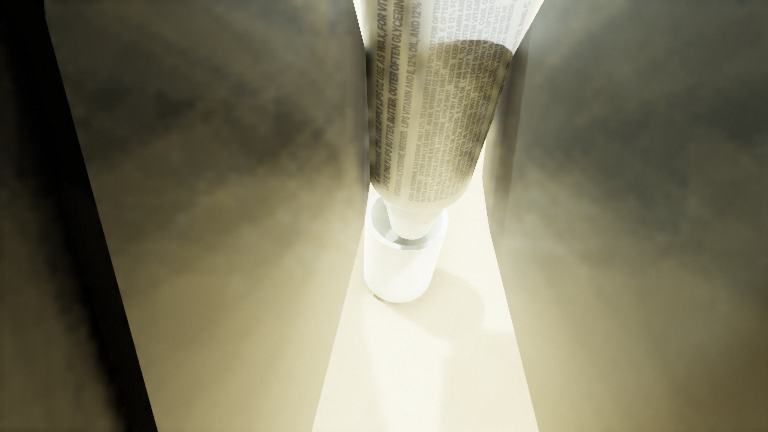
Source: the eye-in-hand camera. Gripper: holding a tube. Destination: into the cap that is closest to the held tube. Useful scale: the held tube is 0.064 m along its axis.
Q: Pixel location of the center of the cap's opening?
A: (407, 216)
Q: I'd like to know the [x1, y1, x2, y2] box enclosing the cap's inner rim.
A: [371, 189, 442, 245]
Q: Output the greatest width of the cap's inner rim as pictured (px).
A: 72 px
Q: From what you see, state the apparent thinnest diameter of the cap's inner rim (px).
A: 55 px
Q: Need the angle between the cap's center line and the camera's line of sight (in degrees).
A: 39°
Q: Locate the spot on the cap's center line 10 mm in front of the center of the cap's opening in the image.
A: (413, 179)
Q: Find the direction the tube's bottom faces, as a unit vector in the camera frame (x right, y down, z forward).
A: [-0.06, 0.53, 0.85]
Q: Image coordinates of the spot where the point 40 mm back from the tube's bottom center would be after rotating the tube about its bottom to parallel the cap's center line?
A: (449, 22)
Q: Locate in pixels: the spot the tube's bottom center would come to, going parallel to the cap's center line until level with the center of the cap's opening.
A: (407, 237)
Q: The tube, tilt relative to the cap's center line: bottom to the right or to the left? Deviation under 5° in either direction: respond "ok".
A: ok
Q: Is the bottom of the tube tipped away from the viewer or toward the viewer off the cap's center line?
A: Away
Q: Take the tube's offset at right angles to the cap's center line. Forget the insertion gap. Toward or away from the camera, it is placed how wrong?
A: Too much toward the camera
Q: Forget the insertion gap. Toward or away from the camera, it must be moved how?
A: Away from the camera
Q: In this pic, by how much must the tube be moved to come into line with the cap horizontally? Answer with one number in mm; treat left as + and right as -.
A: +0.8 mm
